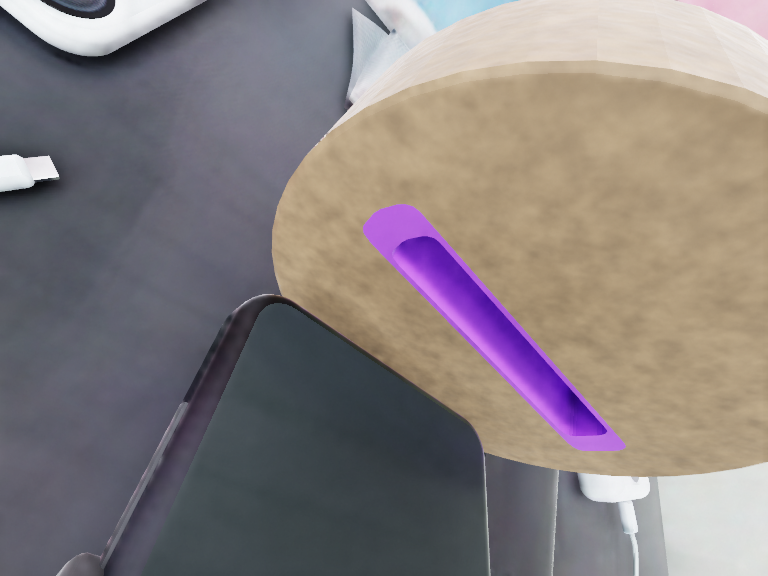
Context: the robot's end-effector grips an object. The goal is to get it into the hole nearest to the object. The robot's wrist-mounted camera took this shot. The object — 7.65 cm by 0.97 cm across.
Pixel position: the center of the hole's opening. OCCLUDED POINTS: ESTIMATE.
(510, 352)
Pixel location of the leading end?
(380, 369)
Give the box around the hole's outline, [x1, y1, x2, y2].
[397, 236, 602, 435]
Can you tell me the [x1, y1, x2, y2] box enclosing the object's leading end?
[260, 290, 468, 426]
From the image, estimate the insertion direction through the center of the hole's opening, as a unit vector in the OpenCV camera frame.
[0.34, -0.71, 0.62]
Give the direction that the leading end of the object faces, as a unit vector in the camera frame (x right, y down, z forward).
[0.12, -0.71, 0.69]
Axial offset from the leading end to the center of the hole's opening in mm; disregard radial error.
14 mm
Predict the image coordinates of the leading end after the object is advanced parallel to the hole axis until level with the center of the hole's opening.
(398, 325)
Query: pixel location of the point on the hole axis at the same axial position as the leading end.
(500, 403)
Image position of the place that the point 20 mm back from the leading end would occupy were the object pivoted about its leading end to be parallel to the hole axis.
(347, 448)
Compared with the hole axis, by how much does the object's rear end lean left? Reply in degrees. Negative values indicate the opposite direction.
-13
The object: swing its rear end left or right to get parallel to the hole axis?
Left
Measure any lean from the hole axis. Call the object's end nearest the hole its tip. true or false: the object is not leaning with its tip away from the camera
false
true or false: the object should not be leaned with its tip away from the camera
true
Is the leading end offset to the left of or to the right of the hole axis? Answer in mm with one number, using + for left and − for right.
+29
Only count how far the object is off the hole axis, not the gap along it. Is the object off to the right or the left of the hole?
It's off to the left.
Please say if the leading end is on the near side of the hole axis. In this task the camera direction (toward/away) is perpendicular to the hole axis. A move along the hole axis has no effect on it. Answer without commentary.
No
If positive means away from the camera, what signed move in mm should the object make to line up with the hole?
-4 mm
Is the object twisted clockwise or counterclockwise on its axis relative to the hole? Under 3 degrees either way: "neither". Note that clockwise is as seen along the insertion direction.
neither
